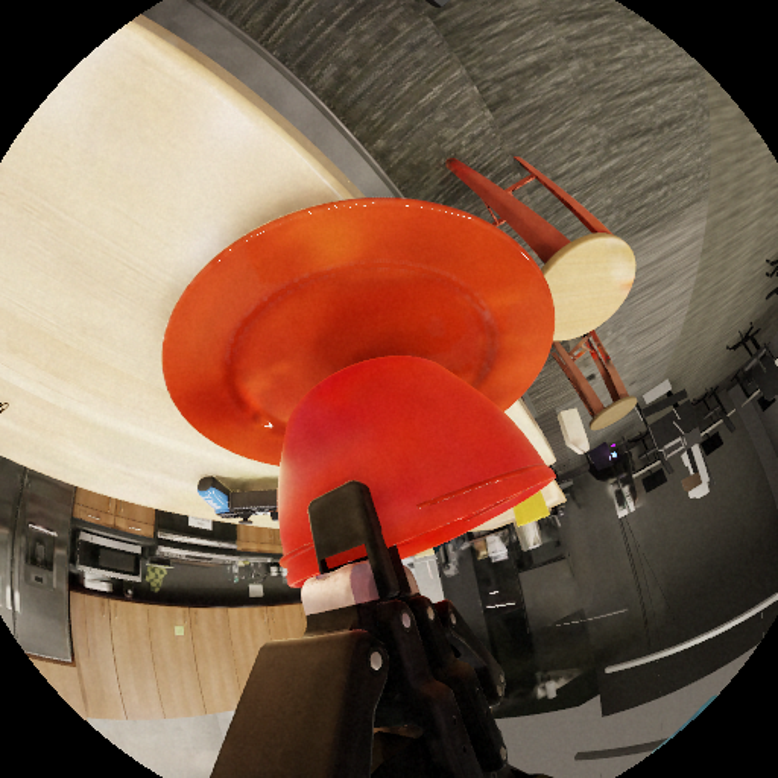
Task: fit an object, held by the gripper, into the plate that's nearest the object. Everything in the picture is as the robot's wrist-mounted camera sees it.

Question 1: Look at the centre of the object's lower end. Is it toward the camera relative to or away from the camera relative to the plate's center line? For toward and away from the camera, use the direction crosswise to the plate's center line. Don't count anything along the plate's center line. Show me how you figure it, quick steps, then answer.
Leading end at [373, 411], plate at [367, 400]
Gap along the axis ≈ 16.6 mm
Pushed straight in, it lands at [369, 388]
Its miss has a component of 11.4 px toward the camera
Scale that way ≈ 0.86 px/mm
Offset = 11.4 / 0.86 = 13.3 mm
=> toward
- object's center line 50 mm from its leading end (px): [405, 488]
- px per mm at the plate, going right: 1.5
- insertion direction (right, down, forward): [-0.18, -0.82, 0.55]
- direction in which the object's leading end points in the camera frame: [-0.34, -0.77, 0.53]
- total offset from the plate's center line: 13.6 mm
